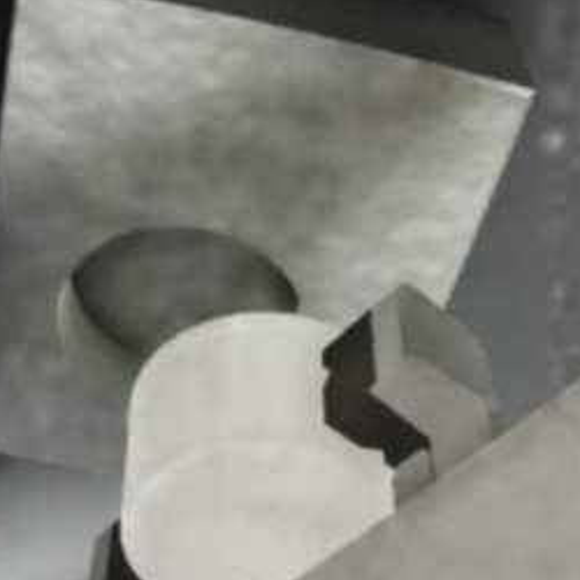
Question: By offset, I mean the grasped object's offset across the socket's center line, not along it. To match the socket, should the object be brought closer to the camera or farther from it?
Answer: Farther

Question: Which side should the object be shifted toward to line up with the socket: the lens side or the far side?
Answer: the far side

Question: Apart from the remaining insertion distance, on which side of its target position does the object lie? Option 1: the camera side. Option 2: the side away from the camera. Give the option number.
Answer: 1

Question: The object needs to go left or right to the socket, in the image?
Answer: Left
